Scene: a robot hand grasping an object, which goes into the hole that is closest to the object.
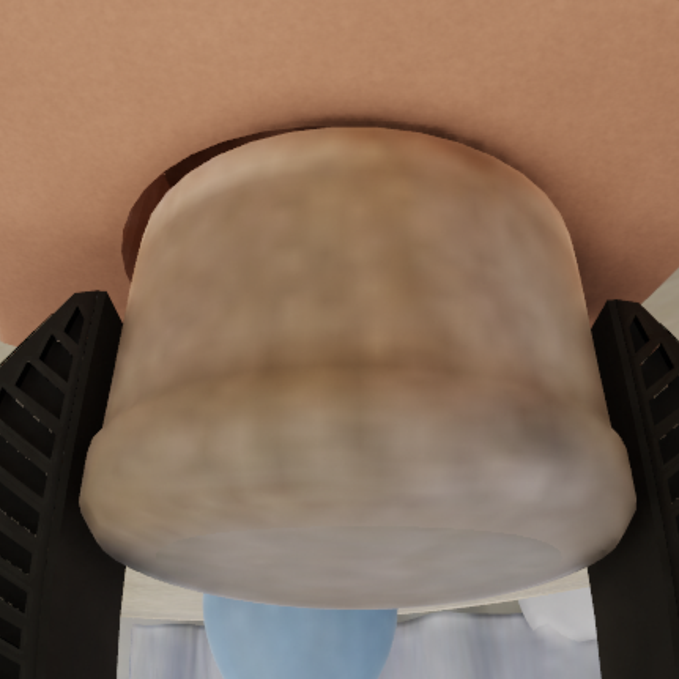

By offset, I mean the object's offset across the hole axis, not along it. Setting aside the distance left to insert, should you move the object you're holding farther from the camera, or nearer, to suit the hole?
Farther

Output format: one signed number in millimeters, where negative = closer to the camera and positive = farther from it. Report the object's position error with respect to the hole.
-3.9

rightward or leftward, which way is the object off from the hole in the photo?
rightward

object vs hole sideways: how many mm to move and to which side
3.2 mm, left

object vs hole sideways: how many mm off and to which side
3.2 mm, right
